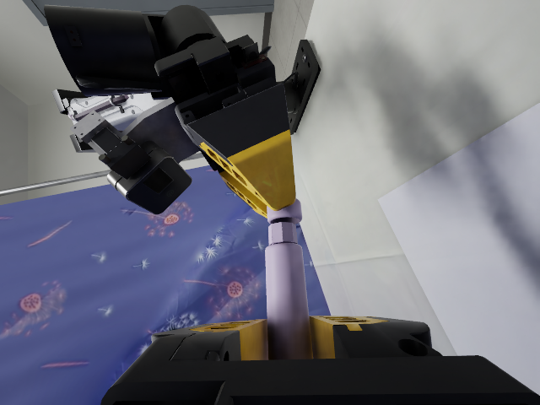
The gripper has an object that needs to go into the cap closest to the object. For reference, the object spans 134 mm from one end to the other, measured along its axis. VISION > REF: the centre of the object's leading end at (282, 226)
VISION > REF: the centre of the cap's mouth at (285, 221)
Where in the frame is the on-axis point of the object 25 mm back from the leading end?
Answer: (284, 268)
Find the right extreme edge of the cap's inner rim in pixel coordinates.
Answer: (300, 220)
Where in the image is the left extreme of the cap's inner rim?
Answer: (270, 222)
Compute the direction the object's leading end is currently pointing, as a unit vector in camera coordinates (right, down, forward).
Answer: [-0.04, -0.92, 0.40]
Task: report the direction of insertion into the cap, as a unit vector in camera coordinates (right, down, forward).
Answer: [-0.05, -0.92, 0.38]
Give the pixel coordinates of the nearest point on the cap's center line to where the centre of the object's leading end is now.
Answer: (285, 226)
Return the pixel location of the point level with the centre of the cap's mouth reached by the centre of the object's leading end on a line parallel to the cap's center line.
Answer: (281, 221)
